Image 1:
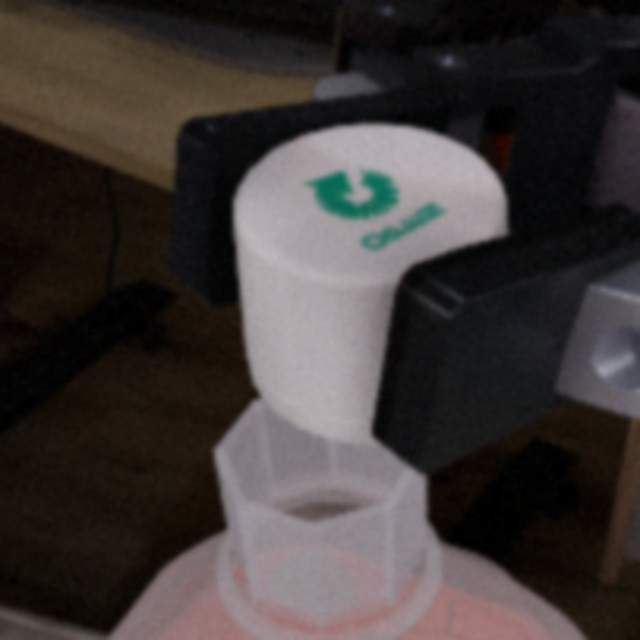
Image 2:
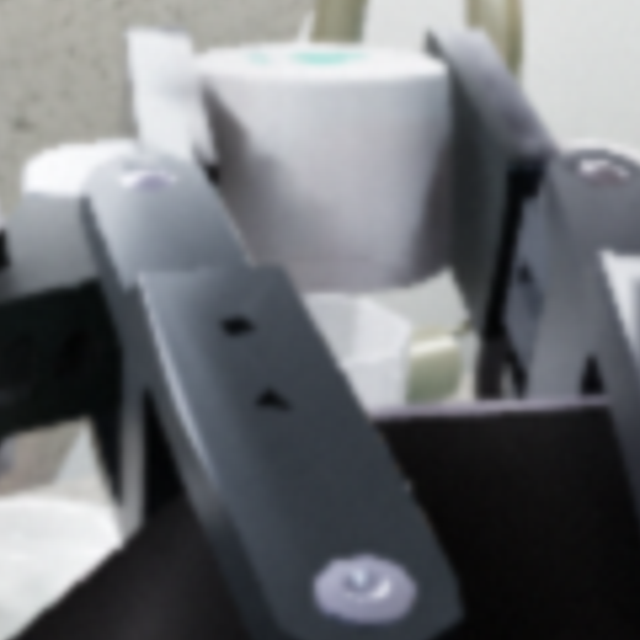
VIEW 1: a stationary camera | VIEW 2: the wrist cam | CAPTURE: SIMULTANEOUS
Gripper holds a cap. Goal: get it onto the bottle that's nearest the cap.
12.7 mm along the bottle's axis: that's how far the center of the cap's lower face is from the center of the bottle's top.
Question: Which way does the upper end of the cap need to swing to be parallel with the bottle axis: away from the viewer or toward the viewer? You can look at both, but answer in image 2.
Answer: Toward
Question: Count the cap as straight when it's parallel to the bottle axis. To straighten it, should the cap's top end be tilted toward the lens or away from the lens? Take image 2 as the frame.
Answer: Toward the lens, 3 degrees.
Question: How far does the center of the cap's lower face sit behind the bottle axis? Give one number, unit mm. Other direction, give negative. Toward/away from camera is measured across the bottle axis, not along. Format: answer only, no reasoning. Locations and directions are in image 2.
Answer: -9
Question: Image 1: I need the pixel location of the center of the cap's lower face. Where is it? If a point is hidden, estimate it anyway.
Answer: (381, 351)
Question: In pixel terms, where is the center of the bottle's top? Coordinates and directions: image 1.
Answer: (321, 451)
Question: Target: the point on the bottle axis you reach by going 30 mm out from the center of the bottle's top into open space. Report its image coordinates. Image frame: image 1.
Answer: (305, 259)
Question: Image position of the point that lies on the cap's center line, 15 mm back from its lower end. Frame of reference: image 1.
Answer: (374, 254)
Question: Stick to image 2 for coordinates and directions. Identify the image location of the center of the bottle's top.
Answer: (308, 327)
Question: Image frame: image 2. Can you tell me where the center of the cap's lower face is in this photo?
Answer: (313, 256)
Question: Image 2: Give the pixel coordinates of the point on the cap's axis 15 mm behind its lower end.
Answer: (318, 130)
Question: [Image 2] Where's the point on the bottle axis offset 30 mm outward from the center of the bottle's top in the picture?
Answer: (322, 95)
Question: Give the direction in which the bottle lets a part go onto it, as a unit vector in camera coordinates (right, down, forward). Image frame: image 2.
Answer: [-0.02, 0.97, 0.22]
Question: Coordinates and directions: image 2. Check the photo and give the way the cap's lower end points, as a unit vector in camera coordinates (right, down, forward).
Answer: [0.00, 0.99, 0.17]
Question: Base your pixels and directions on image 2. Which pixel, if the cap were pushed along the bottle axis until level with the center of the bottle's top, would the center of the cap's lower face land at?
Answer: (306, 355)
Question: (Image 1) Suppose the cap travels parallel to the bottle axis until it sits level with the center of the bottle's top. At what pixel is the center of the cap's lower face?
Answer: (383, 424)
